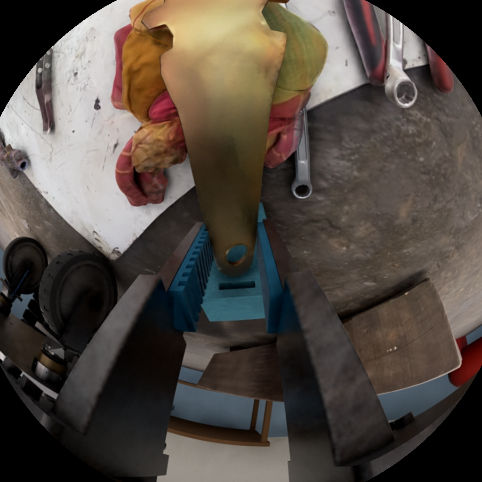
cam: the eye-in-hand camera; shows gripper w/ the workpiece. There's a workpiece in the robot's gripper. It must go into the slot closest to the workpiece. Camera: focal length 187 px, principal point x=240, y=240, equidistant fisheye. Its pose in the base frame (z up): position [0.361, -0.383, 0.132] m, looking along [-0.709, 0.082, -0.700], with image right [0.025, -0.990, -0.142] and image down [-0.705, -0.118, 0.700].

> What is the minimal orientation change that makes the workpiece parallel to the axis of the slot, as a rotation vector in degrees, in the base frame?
[0, 0, 1]
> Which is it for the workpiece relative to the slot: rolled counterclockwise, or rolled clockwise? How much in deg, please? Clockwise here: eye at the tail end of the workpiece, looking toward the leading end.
Counterclockwise, 6°
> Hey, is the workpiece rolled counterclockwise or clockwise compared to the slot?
Counterclockwise
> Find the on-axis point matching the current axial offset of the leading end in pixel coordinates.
x=236, y=282
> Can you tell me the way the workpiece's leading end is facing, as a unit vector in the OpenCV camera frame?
[0.04, 0.71, 0.70]
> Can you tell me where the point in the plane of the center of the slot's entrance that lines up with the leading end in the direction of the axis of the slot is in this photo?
x=235, y=277
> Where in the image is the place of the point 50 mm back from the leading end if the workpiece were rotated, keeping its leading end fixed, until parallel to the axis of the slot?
x=225, y=195
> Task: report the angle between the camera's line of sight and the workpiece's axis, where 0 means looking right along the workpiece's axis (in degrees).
35°
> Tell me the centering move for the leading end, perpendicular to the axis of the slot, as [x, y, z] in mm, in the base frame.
[0.1, -1.4, 5.1]
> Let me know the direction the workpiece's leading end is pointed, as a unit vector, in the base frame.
[-1.00, -0.06, 0.00]
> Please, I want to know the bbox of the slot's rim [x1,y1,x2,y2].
[218, 280, 255, 289]
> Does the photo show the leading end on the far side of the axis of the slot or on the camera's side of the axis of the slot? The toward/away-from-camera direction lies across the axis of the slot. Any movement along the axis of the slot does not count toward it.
Far side
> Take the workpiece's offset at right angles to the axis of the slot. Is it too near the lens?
No
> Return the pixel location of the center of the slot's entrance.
x=236, y=285
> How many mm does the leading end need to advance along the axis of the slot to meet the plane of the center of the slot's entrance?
2.6 mm
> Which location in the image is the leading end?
x=235, y=275
